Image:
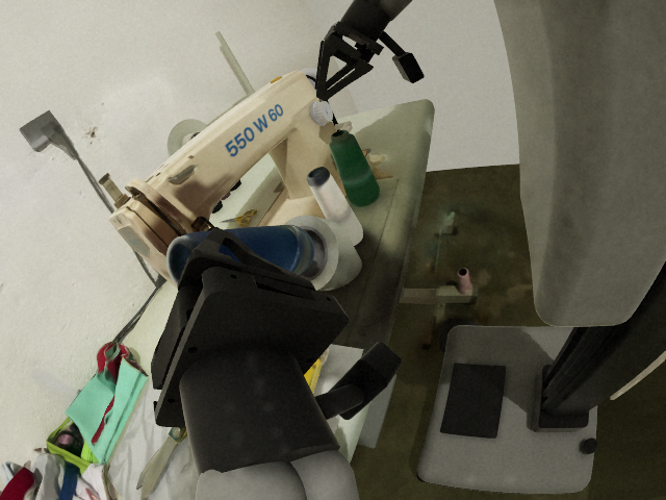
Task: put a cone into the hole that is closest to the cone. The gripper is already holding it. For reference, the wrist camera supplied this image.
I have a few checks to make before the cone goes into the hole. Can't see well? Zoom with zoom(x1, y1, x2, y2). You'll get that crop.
zoom(130, 100, 370, 340)
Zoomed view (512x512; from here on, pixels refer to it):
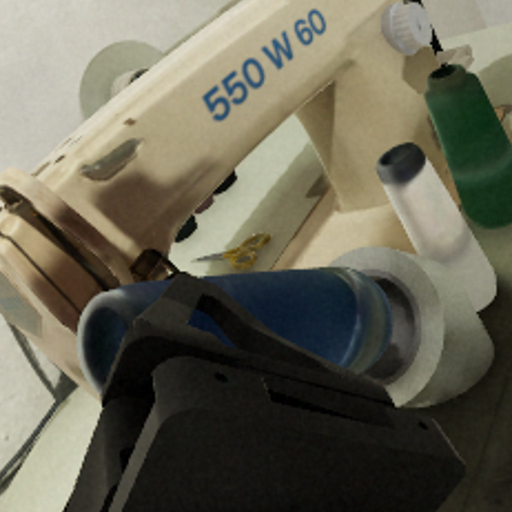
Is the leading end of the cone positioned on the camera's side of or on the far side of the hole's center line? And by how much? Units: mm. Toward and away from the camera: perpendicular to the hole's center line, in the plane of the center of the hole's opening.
Camera's side, 7 mm
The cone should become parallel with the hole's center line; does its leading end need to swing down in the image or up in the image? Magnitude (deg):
Down, 4.0°
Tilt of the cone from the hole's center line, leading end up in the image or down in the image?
Up
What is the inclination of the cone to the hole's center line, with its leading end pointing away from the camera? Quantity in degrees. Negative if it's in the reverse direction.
3.1
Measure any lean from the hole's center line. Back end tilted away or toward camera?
toward
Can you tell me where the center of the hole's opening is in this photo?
(367, 328)
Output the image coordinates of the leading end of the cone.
(350, 321)
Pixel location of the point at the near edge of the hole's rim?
(415, 330)
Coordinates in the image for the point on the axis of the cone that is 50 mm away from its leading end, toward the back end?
(291, 327)
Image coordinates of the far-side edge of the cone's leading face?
(310, 320)
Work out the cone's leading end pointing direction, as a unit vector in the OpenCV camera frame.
[0.37, -0.05, 0.93]
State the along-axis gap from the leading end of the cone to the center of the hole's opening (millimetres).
28 mm
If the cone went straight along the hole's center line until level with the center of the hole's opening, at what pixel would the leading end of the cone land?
(378, 322)
